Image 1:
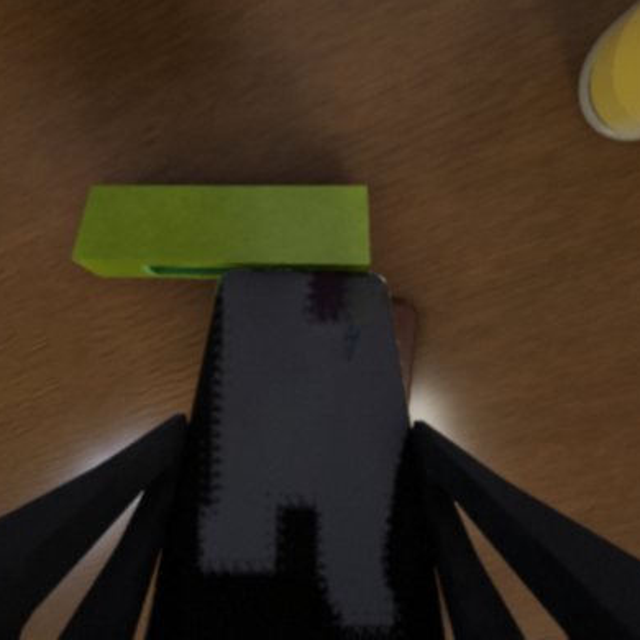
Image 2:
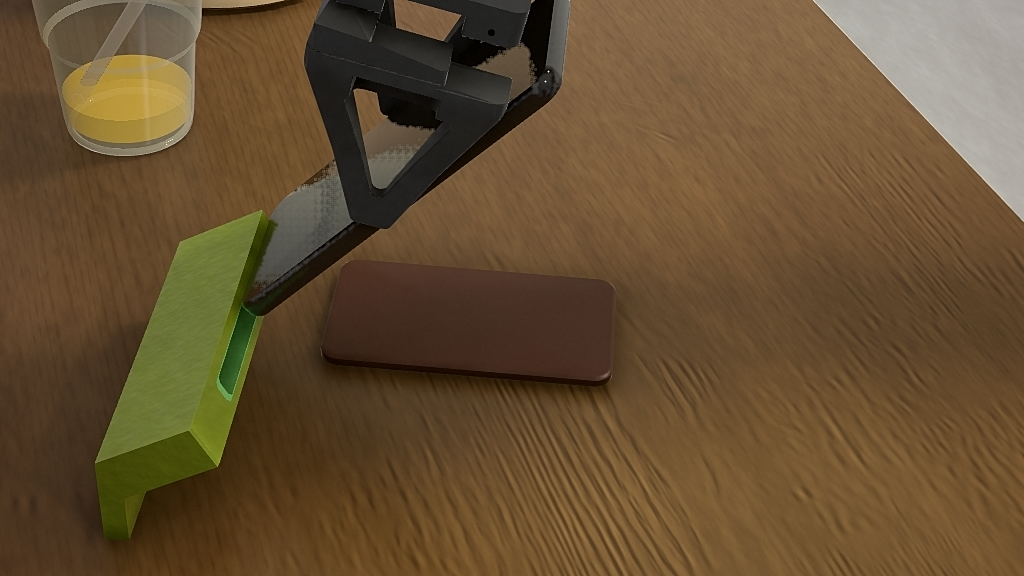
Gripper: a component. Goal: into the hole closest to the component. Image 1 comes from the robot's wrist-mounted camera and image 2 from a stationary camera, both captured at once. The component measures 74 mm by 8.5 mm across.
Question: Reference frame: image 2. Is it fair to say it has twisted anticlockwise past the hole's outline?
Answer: No
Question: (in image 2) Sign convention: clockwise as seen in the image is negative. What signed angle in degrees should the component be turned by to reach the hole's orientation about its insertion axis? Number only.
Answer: 1.6
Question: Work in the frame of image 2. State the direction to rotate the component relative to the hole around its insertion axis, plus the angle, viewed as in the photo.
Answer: counterclockwise, 1.6°
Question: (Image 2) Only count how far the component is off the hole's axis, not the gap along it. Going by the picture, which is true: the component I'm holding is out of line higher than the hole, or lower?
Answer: higher
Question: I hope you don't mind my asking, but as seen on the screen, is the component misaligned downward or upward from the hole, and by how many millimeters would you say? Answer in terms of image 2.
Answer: Upward, 19 mm
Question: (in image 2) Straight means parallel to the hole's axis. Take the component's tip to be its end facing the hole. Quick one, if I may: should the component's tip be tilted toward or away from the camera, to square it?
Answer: Toward
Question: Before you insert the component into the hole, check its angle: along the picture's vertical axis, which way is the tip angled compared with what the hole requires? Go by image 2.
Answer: Down
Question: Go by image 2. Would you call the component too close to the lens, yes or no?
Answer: No
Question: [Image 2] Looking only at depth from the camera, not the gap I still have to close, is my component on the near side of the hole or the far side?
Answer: It's on the far side.
